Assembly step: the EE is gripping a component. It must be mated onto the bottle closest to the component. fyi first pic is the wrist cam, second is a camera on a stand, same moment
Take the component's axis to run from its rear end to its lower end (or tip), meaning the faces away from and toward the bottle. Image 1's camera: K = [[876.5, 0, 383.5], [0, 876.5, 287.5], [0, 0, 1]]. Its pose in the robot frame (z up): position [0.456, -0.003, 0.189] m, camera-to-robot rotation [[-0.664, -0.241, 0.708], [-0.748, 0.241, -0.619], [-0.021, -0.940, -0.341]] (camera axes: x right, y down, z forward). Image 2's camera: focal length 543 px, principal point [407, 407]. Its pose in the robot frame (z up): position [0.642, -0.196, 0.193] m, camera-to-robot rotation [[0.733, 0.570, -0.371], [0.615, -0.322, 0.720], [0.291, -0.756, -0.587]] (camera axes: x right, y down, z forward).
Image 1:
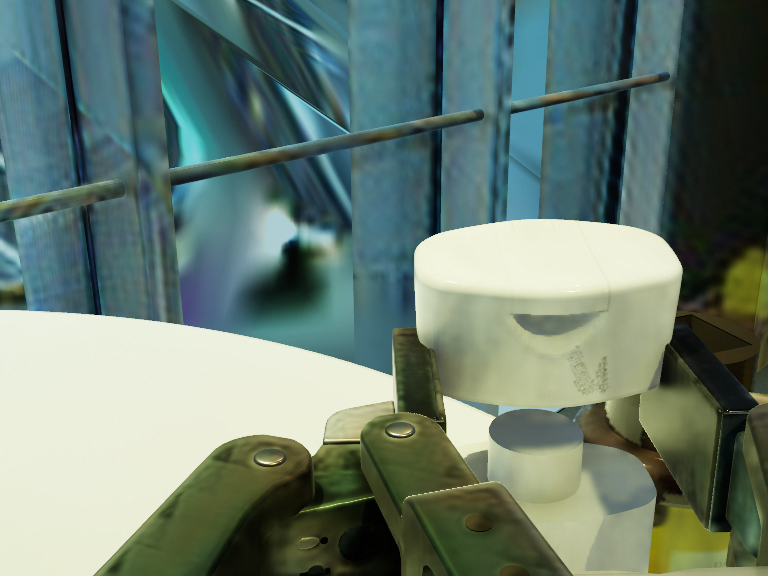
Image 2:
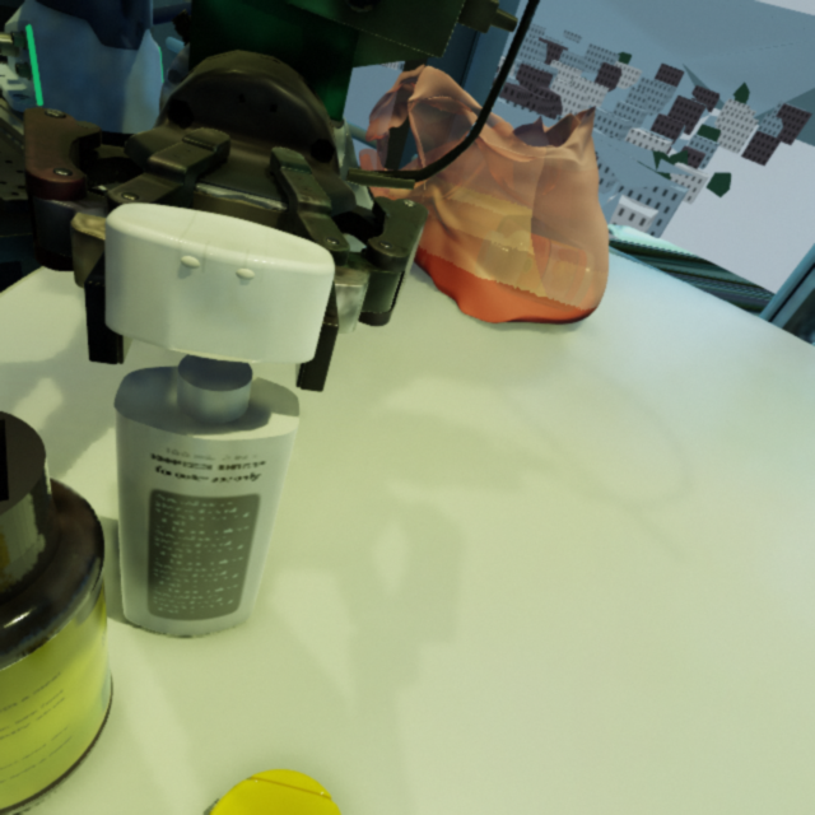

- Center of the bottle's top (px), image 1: [535, 430]
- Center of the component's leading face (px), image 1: [538, 361]
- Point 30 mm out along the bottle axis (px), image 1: [541, 283]
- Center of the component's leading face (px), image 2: [217, 330]
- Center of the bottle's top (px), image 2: [216, 369]
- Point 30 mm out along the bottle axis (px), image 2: [227, 261]
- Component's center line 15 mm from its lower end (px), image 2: [225, 269]
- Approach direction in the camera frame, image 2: [-0.29, 0.76, 0.59]
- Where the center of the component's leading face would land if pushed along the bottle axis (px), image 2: [213, 375]
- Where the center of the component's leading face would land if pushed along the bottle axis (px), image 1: [535, 423]
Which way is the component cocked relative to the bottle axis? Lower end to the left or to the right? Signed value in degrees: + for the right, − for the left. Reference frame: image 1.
-1
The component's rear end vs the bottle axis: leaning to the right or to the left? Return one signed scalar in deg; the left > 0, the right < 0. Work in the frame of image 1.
-1
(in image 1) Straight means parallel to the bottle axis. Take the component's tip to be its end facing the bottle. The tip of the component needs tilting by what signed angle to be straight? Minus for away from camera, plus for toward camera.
+8°
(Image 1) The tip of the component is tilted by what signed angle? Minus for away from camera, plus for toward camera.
-8°
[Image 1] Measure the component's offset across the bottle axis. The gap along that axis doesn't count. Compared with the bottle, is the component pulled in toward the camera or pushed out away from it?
Pushed out
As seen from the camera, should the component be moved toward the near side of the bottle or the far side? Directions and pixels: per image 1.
near
